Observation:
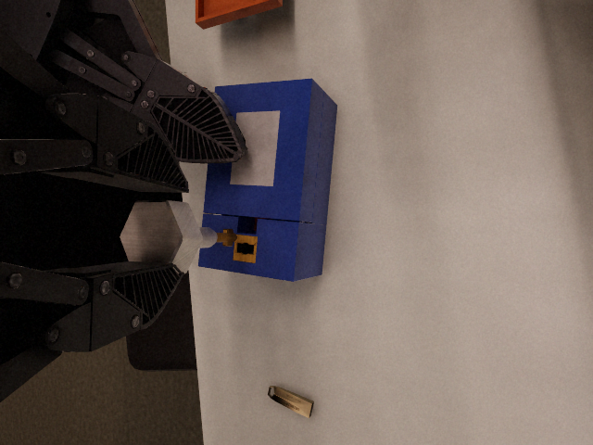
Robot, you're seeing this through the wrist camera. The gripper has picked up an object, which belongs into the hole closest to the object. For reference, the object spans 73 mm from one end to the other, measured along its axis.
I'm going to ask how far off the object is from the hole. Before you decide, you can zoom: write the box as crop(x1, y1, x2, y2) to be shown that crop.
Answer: crop(170, 170, 270, 270)
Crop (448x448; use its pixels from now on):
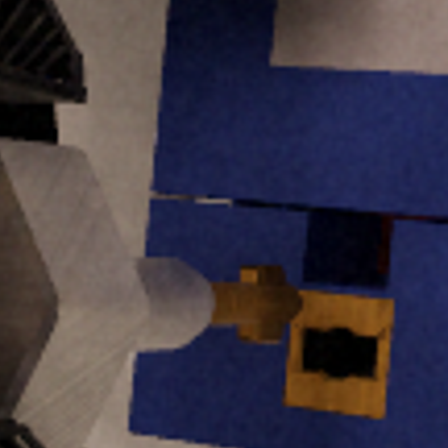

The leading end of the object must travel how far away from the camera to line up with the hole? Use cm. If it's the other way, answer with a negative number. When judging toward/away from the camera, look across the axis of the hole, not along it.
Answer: -0.1

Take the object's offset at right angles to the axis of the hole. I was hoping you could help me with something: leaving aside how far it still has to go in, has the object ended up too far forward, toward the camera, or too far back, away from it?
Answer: back
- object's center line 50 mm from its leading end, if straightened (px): x=60, y=299
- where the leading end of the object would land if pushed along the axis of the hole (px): x=329, y=303
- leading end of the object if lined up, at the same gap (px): x=303, y=354
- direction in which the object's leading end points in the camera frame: [0.42, 0.03, 0.91]

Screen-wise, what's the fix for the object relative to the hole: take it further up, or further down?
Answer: Take it further down on the screen.

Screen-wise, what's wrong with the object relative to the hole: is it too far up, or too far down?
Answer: It's too far up on the screen.
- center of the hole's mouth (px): x=337, y=353
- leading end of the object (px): x=295, y=303
